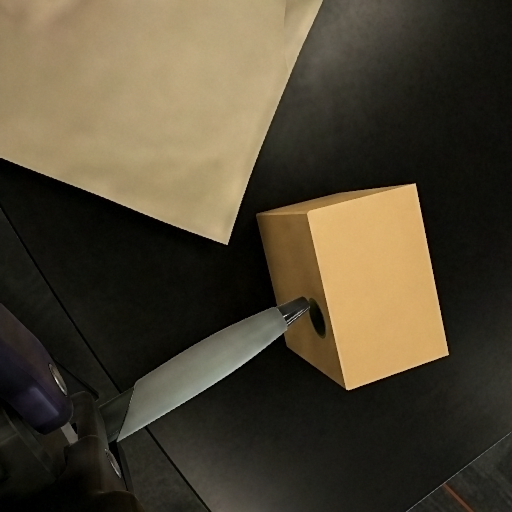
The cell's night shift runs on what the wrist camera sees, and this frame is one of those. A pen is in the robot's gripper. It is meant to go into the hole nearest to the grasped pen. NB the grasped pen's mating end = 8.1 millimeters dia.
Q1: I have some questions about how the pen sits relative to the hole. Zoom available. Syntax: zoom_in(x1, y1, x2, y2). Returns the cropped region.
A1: zoom_in(170, 200, 370, 400)
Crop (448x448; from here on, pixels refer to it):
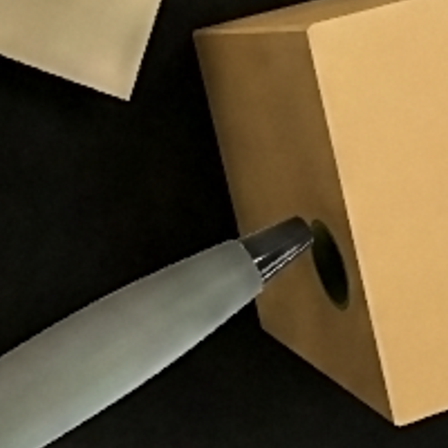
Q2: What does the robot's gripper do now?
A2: Tilt the pen's tail end 14 deg up in the image, pivoting on its leading end. Move the pen 4.9 mm down in the image and 4.1 mm away from the camera. Then guide it straight in.
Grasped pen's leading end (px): (305, 229)
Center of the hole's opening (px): (328, 264)
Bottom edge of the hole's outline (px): (341, 304)
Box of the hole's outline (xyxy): [311, 224, 347, 304]
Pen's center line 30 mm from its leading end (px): (86, 362)
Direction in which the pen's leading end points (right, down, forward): [0.84, -0.47, 0.27]
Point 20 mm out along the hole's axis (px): (174, 313)
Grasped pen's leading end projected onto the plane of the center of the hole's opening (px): (326, 222)
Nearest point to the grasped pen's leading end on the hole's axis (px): (308, 271)
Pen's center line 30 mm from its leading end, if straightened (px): (60, 303)
